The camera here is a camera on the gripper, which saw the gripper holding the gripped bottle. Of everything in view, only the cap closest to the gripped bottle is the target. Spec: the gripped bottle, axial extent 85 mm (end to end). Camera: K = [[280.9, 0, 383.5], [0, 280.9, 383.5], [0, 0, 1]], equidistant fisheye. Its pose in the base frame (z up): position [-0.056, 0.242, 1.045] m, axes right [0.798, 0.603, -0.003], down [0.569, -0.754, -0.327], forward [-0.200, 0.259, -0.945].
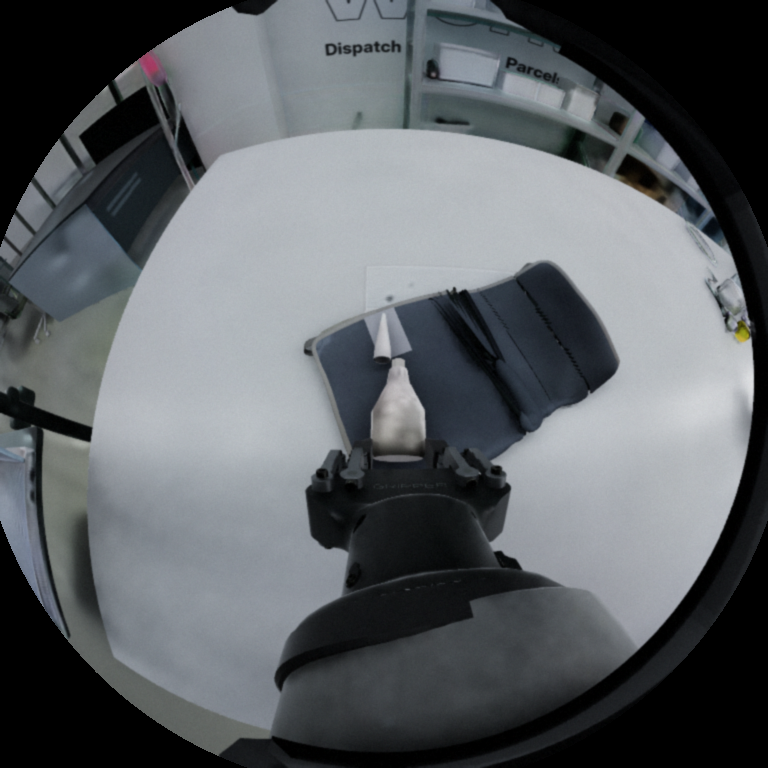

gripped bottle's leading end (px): (398, 361)
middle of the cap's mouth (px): (382, 359)
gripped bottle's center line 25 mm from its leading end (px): (398, 387)
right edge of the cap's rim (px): (389, 360)
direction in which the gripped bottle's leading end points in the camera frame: [0.02, -0.92, 0.39]
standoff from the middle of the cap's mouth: 3.2 mm
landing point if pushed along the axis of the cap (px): (398, 358)
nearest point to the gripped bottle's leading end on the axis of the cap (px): (382, 363)
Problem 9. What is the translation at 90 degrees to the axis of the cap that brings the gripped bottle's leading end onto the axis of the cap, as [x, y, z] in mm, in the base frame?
[-11.4, -8.5, -4.4]
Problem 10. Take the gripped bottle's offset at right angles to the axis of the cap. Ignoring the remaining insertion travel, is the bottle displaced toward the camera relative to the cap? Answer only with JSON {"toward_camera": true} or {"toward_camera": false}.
{"toward_camera": true}
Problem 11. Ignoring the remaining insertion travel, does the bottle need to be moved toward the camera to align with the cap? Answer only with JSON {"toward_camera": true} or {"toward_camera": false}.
{"toward_camera": false}
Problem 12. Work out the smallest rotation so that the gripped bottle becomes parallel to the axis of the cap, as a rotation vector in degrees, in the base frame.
[0, 0, 0]
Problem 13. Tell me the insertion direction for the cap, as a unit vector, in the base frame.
[-0.58, 0.81, -0.06]
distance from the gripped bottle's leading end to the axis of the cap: 14.9 mm
